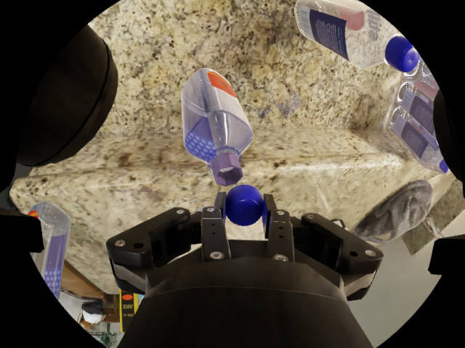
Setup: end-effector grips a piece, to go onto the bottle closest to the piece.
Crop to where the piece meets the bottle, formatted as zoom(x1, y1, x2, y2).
zoom(190, 140, 290, 240)
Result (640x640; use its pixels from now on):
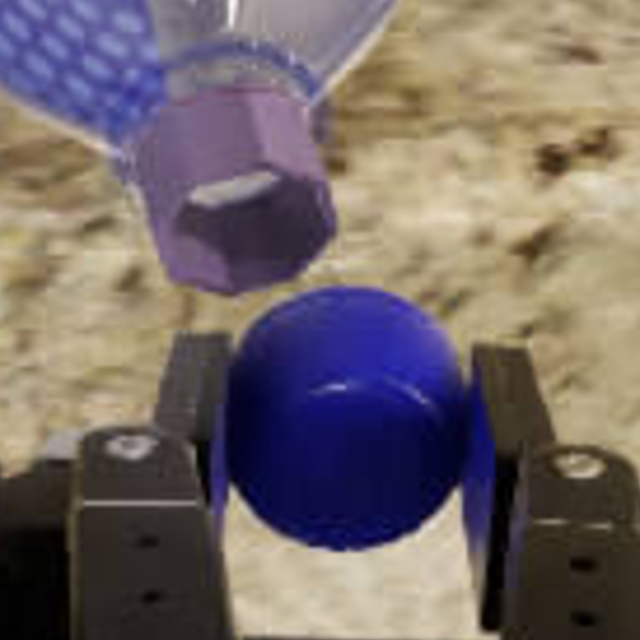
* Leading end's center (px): x=344, y=382
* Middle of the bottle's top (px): x=246, y=233
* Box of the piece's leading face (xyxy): [228, 279, 461, 477]
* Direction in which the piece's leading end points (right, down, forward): [0.04, -0.43, 0.90]
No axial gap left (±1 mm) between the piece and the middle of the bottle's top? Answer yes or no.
No
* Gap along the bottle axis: 20.5 mm
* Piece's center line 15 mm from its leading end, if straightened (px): x=372, y=474
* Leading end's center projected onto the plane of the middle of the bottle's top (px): x=310, y=269
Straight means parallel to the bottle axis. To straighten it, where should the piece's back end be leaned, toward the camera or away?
It should be leaned away from the camera.
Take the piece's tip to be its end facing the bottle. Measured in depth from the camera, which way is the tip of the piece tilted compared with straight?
Away from the camera
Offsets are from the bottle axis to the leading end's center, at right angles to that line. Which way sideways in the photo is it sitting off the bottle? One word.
right
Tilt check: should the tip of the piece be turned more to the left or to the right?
left
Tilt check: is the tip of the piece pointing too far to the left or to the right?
right
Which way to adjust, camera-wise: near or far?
Near.
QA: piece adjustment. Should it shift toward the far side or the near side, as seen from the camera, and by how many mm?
Near side, 11.2 mm
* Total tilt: 25°
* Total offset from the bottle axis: 13.3 mm
